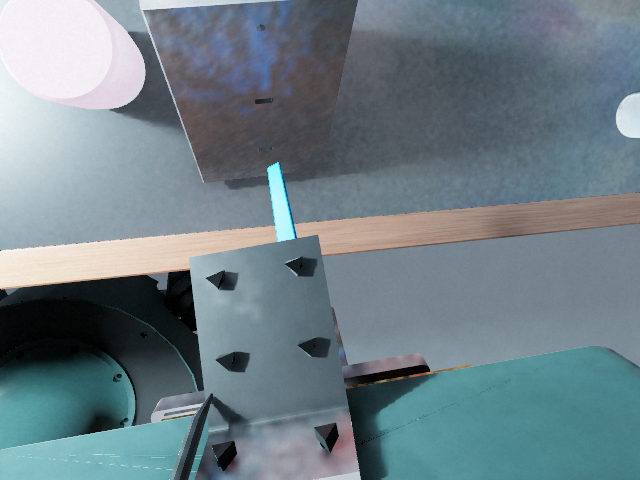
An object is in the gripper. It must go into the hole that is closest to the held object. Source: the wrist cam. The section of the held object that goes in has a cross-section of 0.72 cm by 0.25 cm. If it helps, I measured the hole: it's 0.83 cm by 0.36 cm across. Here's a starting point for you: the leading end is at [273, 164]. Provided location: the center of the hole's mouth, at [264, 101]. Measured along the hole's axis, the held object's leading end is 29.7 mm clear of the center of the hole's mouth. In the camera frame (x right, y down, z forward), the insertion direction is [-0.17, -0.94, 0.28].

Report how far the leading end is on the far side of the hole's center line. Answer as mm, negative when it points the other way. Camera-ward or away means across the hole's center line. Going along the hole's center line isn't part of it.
3.7

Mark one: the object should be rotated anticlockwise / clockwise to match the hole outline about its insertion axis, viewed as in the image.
clockwise

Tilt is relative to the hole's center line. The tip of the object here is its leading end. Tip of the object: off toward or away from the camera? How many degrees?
Toward, 6°

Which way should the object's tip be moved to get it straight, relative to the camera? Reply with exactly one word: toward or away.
away
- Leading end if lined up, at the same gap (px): [273, 160]
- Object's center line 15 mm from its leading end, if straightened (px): [278, 195]
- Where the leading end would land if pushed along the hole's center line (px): [264, 105]
